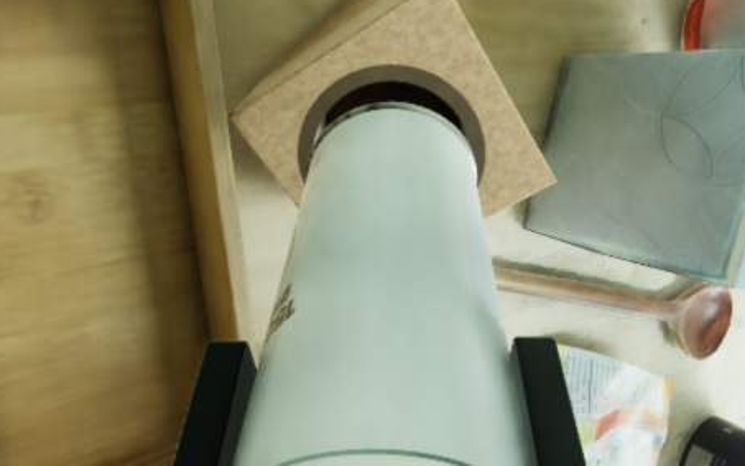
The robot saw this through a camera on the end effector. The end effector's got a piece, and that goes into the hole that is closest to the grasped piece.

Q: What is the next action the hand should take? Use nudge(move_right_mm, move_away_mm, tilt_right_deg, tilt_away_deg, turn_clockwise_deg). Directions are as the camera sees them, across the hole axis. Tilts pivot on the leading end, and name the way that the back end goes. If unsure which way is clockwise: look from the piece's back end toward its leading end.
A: nudge(-0.5, 7.1, -1, -9, 0)
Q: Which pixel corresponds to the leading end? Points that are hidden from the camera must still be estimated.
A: [391, 179]
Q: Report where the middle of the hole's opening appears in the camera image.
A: [391, 158]
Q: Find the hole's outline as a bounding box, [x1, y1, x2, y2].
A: [313, 81, 469, 228]
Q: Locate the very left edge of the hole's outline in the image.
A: [313, 154]
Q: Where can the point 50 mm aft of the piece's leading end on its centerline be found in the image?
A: [387, 294]
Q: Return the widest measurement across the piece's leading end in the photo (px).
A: 170 px
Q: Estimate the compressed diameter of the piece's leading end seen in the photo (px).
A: 144 px
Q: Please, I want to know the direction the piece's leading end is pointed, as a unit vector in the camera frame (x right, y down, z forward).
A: [0.02, -0.56, 0.83]
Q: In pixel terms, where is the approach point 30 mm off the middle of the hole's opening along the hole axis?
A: [389, 192]
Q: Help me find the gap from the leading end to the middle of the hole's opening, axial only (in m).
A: 0.0361 m
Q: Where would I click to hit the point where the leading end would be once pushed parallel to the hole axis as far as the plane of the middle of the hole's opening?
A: [393, 140]
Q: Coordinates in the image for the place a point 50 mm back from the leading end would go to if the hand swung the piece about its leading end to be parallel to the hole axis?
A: [387, 266]
